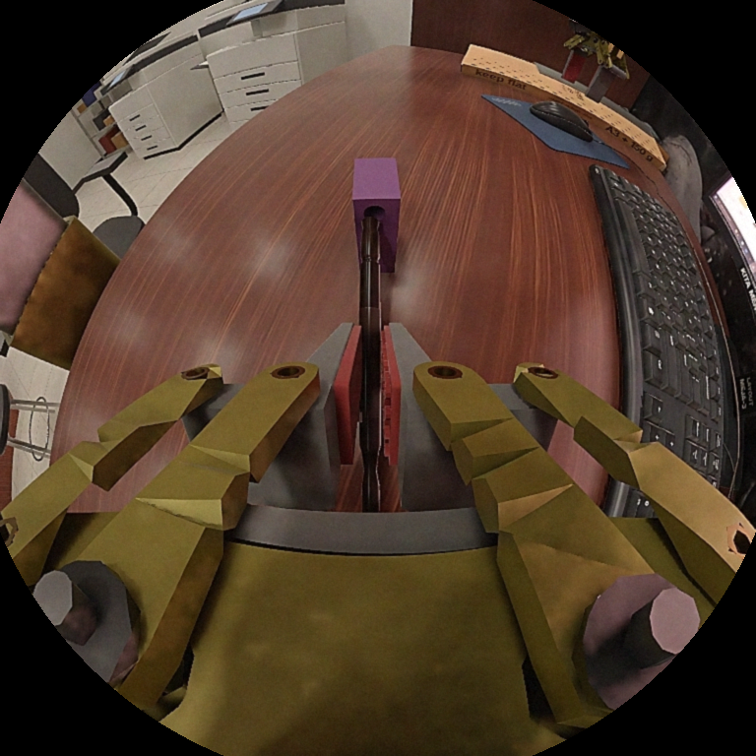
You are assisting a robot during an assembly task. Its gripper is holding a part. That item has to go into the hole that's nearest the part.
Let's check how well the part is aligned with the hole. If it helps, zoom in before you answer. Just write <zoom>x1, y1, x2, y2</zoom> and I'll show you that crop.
<zoom>320, 170, 420, 270</zoom>
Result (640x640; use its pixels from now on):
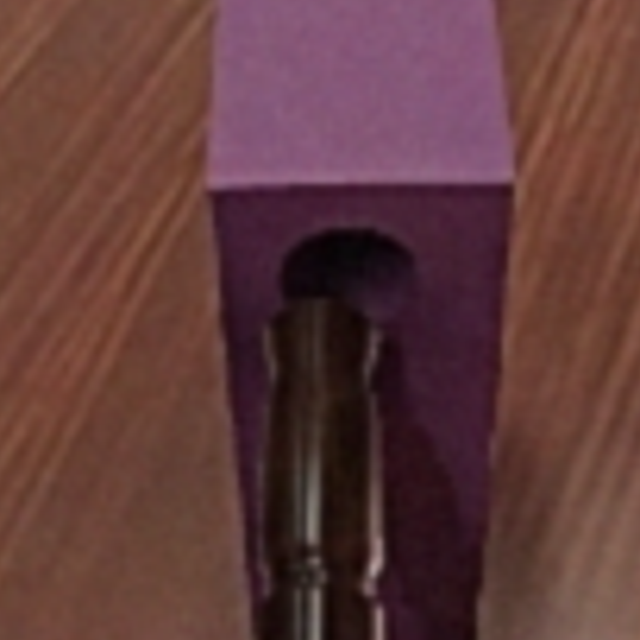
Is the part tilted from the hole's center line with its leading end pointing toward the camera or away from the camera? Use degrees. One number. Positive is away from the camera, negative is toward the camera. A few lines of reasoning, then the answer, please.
If it were straight, the part would be seen about 43° from end-on
It's seen about 57° from end-on
Its back end leans 57 - 43 = 14° away from the camera, so its leading end points toward the camera
Final answer: -14
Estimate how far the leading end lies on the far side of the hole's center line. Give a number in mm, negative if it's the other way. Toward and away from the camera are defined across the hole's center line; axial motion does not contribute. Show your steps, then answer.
Leading end at (321, 322), hole at (348, 278)
Gap along the axis ≈ 1.6 mm
Pushed straight in, it lands at (320, 308)
Its miss has a component of 29.0 px away from the camera
Scale that way ≈ 9.8 px/mm
Offset = 29.0 / 9.8 = 3.0 mm
Final answer: 3.0
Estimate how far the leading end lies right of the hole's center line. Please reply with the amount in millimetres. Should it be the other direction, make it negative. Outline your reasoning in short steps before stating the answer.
Leading end at (321, 322), hole at (348, 278)
Gap along the axis ≈ 1.6 mm
Pushed straight in, it lands at (320, 308)
Its miss has a component of 28.6 px left
Scale that way ≈ 13.89 px/mm
Offset = 28.6 / 13.89 = 2.1 mm
Final answer: -2.1
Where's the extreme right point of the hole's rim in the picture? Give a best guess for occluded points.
(419, 277)
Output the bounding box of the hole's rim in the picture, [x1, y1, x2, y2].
[278, 227, 419, 327]
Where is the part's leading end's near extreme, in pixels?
(319, 291)
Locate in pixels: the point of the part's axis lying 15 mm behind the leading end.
(319, 499)
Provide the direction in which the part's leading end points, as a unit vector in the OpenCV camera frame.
[0.00, -1.00, 0.02]
